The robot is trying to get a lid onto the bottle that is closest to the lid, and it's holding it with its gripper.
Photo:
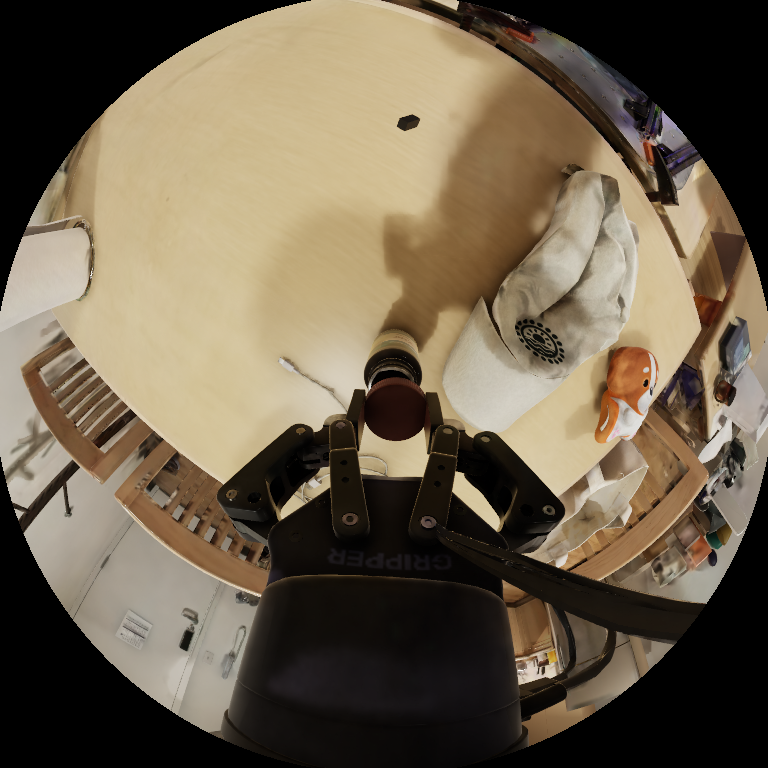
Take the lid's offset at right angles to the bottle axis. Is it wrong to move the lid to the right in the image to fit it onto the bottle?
Yes
